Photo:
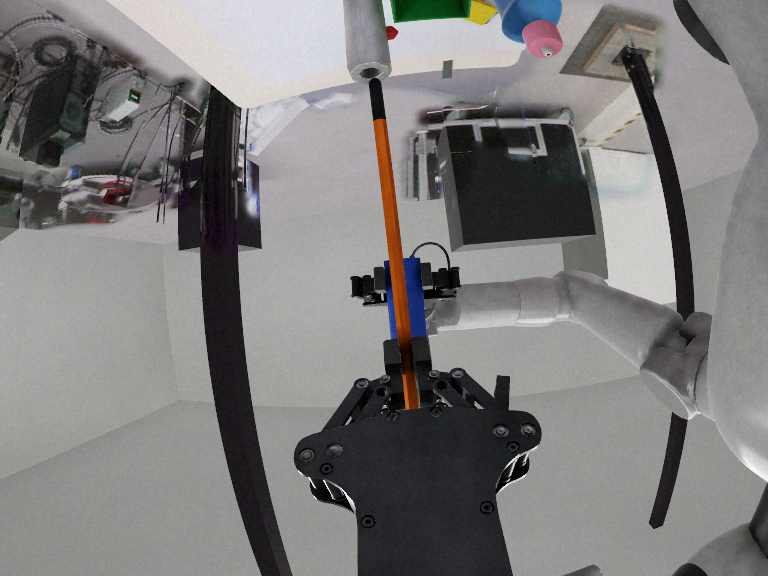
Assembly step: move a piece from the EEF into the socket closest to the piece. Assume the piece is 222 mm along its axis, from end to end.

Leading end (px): [374, 79]
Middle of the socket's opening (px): [370, 73]
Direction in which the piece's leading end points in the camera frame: [-0.11, -0.99, -0.05]
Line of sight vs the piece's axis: 57.7 deg
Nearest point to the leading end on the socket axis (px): [370, 78]
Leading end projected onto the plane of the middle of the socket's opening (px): [373, 75]
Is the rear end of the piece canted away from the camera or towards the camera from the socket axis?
Away
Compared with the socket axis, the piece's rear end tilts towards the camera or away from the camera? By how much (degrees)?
2.2 deg away
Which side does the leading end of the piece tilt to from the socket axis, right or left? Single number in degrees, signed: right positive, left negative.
-1.1
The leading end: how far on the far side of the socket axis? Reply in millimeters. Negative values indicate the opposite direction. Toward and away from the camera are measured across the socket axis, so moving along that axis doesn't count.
1.8
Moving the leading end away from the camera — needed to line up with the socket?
No
